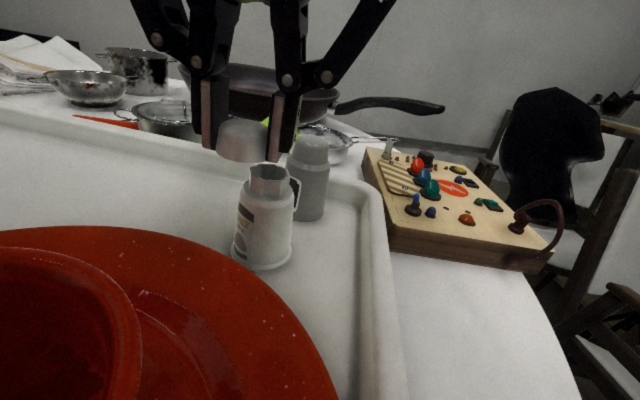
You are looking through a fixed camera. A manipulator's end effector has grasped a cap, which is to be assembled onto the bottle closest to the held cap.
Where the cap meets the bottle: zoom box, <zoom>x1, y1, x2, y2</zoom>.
<zoom>160, 70, 320, 230</zoom>
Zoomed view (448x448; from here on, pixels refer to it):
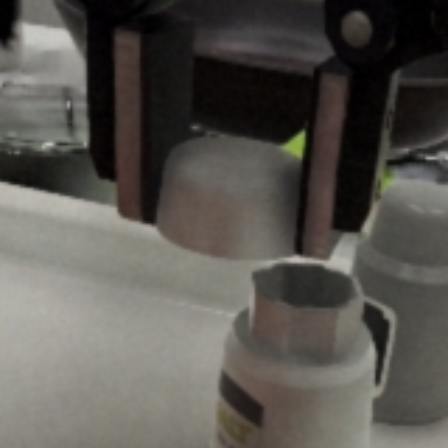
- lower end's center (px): (237, 229)
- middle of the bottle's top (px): (308, 285)
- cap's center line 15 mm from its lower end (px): (242, 159)
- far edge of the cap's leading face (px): (242, 203)
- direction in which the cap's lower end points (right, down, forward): [-0.19, 0.86, 0.48]
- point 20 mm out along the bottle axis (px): (317, 202)
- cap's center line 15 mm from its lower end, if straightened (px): (241, 159)
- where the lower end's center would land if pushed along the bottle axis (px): (234, 290)
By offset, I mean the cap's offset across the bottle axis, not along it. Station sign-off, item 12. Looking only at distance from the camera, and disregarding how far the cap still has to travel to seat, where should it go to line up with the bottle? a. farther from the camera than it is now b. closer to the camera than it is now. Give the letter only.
a
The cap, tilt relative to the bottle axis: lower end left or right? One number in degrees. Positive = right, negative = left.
0
